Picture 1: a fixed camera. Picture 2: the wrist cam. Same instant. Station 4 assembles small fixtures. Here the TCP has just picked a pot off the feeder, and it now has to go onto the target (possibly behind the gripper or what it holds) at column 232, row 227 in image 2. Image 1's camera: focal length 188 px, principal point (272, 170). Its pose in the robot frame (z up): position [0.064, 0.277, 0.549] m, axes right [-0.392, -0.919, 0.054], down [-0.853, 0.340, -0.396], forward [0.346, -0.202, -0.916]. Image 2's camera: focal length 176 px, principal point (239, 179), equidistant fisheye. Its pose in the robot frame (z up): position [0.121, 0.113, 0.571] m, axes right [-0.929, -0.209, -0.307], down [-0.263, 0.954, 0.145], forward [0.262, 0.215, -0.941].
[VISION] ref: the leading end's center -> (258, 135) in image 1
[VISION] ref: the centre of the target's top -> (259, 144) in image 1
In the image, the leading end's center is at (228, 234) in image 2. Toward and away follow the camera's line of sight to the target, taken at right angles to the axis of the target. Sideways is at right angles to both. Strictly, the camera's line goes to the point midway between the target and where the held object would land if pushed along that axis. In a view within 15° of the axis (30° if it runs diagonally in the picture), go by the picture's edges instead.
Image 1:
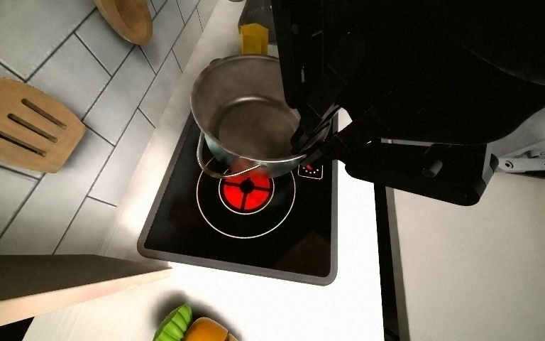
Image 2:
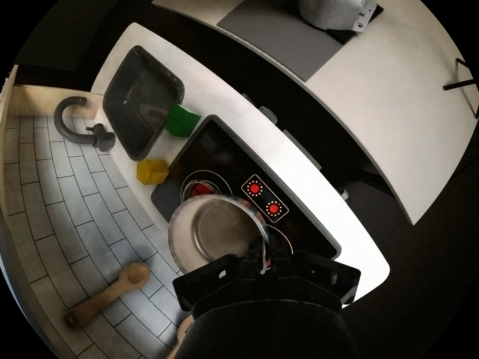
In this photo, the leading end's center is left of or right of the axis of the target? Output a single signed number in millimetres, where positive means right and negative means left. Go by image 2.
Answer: +1.9
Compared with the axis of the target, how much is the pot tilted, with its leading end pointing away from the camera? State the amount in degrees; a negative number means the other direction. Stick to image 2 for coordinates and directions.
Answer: +7
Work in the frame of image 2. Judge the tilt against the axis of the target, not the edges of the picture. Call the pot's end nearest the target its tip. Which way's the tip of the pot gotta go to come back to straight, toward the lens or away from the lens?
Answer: Toward
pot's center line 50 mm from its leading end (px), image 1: (265, 102)
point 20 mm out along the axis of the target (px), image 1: (259, 134)
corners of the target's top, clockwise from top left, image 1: (215, 60), (334, 78), (330, 278), (141, 248)
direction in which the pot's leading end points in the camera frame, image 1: [-0.18, 0.42, 0.89]
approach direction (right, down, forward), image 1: [-0.05, 0.40, 0.92]
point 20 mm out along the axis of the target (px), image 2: (227, 232)
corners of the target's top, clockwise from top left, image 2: (210, 117), (339, 252), (251, 303), (152, 198)
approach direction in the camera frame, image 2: [0.31, -0.15, 0.94]
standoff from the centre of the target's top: 21.3 mm
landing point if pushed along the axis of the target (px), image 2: (233, 228)
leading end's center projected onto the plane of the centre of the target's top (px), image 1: (258, 145)
